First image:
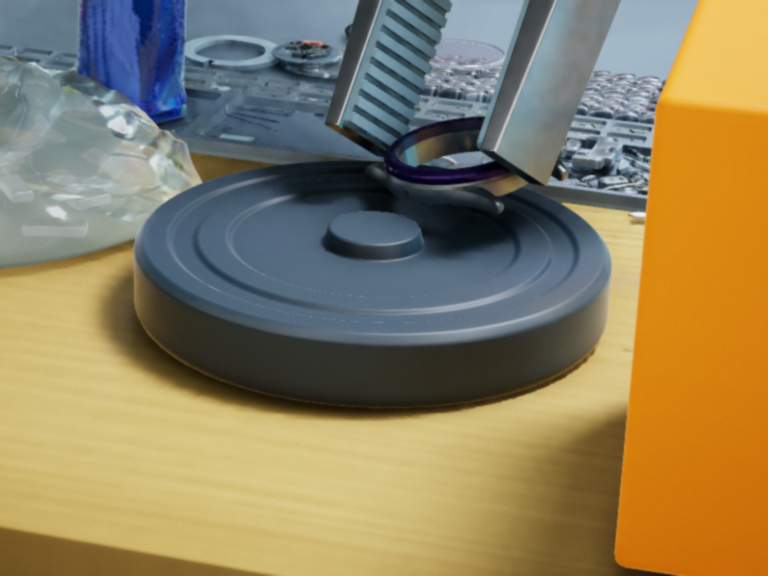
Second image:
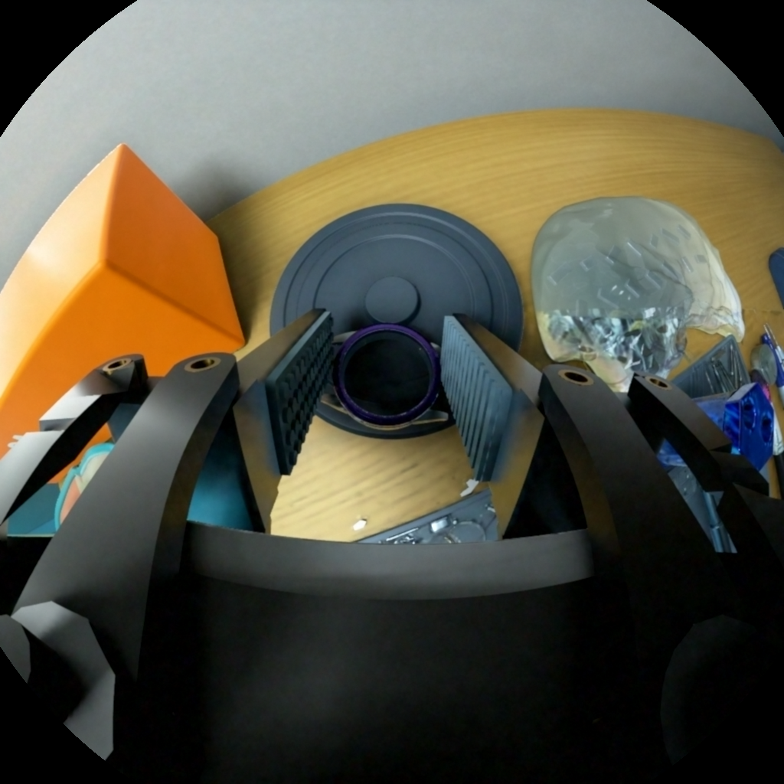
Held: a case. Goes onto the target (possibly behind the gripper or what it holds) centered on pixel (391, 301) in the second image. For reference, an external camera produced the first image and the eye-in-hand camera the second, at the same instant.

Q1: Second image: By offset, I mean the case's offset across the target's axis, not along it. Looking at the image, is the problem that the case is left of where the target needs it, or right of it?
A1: It's left of it.
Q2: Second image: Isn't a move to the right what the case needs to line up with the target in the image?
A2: Yes
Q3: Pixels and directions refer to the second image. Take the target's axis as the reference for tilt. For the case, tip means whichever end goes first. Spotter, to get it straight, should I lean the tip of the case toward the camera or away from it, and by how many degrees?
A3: Away from the camera, 5°
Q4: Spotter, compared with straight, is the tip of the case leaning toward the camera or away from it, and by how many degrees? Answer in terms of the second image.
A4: Toward the camera, 5°
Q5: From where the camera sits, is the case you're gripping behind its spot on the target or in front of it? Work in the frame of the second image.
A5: In front
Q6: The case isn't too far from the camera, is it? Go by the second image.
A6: No, it isn't.
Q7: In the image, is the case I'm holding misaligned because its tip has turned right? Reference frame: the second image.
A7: No
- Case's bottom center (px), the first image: (465, 179)
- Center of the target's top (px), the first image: (373, 238)
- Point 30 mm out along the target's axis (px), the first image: (378, 119)
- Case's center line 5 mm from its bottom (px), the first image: (462, 161)
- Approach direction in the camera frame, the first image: [-0.04, 0.92, 0.39]
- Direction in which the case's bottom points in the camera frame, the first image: [0.14, 0.90, 0.41]
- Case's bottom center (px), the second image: (386, 378)
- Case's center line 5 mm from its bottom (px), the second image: (387, 374)
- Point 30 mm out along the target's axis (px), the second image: (383, 265)
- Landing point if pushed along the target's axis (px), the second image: (388, 381)
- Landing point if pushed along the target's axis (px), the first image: (463, 203)
